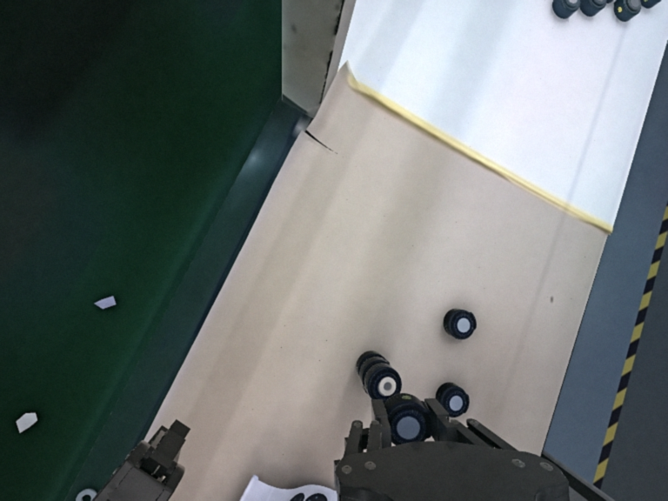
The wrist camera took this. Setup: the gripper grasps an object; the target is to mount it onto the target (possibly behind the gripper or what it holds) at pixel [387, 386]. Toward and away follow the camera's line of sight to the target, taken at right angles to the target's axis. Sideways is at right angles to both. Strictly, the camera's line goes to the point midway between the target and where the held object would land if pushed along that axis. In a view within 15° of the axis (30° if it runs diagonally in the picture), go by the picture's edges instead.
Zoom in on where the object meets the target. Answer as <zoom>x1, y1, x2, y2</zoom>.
<zoom>340, 370, 440, 470</zoom>
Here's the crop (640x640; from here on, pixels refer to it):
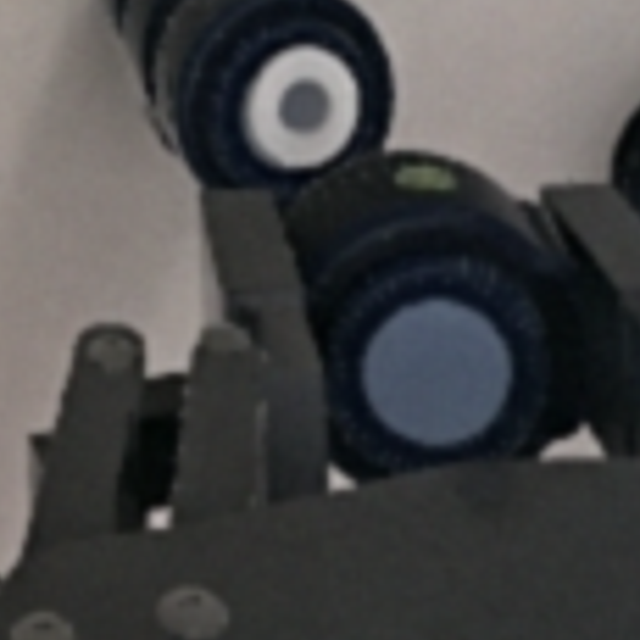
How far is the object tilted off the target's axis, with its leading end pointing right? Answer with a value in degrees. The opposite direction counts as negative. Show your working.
Leading end at [413, 288]
10 mm back along its center line: [440, 356]
If it were straight, that would be at [459, 346]
The difference has a component of 21.5 px left
At about 10.7 px/mm, that's 21.5 / 10.7 = 2.0 mm
Its rear end leans asin(2.0 / 10) = 12° that way, so its leading end points right
So: +12
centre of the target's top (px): [305, 109]
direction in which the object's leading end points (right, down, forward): [0.01, -0.03, 1.00]
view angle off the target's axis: 31 deg
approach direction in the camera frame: [-0.18, 0.06, 0.98]
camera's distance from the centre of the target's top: 23.7 cm
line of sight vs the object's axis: 36 deg
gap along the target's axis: 36.8 mm
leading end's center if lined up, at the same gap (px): [442, 271]
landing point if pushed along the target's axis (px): [281, 122]
